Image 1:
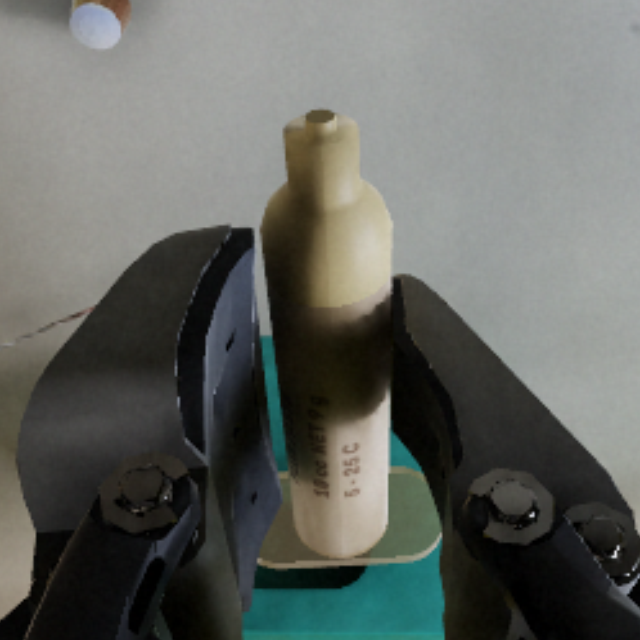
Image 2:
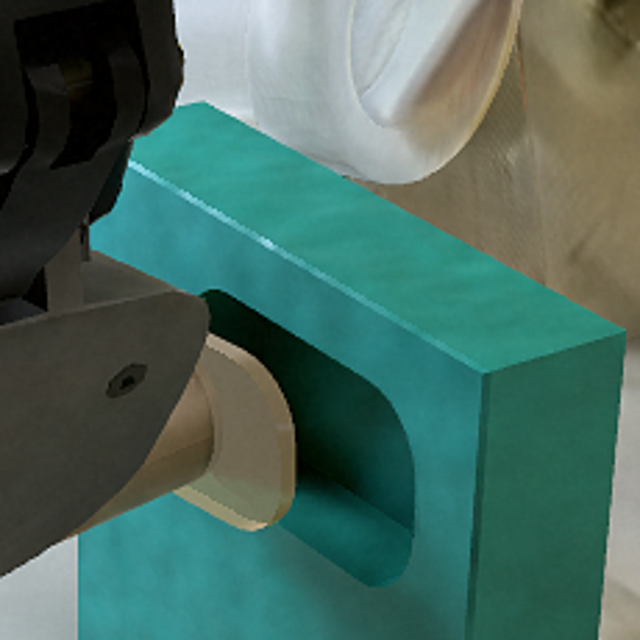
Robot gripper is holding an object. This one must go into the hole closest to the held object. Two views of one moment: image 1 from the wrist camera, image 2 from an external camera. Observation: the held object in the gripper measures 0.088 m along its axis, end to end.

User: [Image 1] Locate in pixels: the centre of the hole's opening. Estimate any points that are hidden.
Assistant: x=265, y=532
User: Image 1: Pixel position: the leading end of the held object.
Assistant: x=340, y=518
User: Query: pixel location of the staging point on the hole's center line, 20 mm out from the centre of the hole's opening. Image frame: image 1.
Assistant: x=269, y=476
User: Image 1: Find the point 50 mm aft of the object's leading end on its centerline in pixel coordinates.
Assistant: x=331, y=334
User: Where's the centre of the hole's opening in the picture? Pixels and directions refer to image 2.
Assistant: x=293, y=435
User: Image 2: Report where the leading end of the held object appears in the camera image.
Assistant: x=173, y=398
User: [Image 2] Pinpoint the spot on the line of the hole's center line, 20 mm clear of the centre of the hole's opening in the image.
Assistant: x=134, y=483
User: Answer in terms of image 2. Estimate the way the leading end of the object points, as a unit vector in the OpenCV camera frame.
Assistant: [0.73, -0.34, 0.59]
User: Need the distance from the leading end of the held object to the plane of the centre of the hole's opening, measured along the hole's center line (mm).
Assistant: 6 mm
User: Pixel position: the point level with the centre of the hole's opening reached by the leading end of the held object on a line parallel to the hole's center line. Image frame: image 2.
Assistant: x=215, y=386
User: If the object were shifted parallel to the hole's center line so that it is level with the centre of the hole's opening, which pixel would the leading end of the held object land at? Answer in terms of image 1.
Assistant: x=338, y=533
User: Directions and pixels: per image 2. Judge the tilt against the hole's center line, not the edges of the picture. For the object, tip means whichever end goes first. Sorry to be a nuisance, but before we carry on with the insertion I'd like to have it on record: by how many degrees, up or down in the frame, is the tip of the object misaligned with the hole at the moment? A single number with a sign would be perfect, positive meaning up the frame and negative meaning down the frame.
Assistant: +6°
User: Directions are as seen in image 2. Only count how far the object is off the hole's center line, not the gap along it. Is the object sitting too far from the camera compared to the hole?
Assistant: Yes
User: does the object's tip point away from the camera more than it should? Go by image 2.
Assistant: yes
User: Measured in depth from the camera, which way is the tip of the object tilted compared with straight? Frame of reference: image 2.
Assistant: Away from the camera
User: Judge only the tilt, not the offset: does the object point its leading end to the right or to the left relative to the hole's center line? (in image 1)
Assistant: right
